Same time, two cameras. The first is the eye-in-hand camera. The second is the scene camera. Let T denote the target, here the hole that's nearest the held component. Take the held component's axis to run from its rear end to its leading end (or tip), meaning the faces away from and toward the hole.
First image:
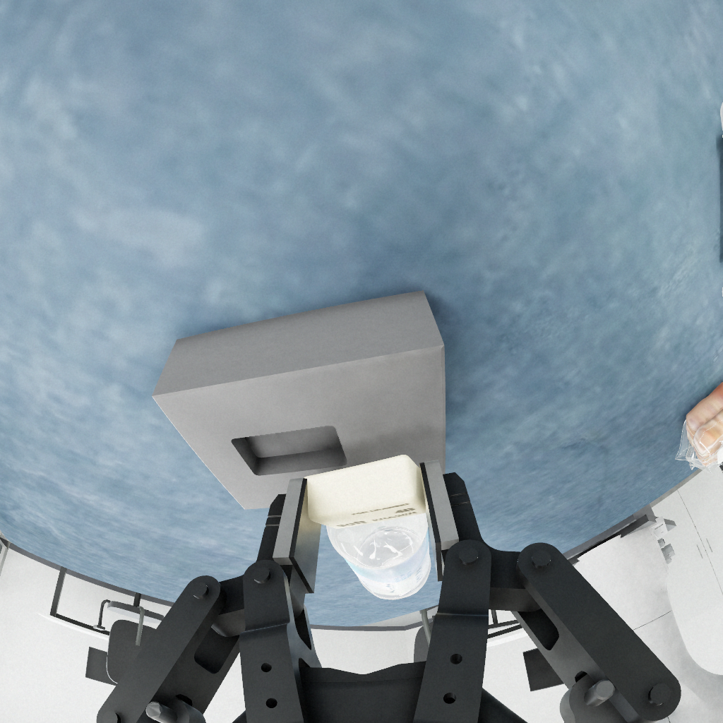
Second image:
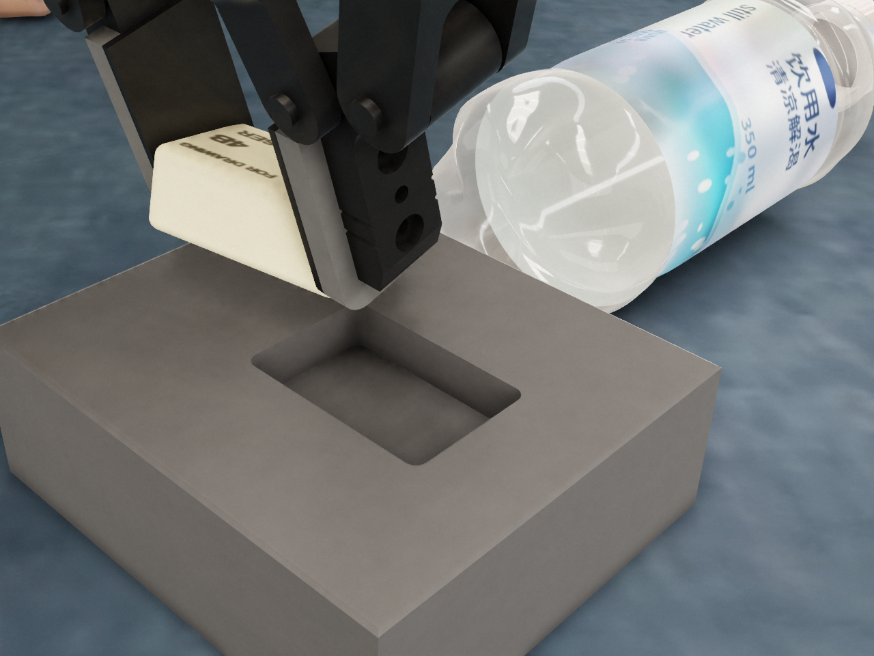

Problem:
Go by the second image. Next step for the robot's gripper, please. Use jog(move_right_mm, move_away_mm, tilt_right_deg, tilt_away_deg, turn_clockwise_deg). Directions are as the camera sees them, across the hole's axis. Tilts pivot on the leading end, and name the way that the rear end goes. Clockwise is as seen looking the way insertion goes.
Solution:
jog(18.3, -22.1, -10, -8, 14)
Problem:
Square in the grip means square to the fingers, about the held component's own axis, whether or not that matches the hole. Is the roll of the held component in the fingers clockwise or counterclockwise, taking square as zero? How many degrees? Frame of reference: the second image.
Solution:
Counterclockwise, 14°
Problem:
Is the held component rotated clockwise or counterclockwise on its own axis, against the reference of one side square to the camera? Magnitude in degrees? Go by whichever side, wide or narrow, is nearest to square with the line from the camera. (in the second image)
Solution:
Clockwise, 31°
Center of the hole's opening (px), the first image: [290, 453]
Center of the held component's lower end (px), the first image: [365, 475]
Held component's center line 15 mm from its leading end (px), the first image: [369, 514]
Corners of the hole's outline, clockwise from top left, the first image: [229, 439], [333, 424], [348, 464], [255, 476]
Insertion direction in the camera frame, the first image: [-0.07, -0.66, 0.75]
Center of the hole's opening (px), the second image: [384, 376]
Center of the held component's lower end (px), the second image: [276, 246]
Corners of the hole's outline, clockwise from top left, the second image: [245, 360], [357, 300], [526, 394], [416, 469]
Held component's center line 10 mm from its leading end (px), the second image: [284, 194]
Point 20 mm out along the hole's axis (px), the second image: [384, 278]
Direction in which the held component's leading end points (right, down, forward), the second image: [-0.19, 0.89, 0.42]
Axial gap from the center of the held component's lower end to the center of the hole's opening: 13.7 mm
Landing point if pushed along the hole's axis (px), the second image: [280, 309]
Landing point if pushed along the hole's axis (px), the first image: [362, 445]
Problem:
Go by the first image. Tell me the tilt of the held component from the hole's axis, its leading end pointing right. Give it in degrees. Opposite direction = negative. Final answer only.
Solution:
-2
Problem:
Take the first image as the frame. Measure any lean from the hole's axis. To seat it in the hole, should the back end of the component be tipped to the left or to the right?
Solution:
left
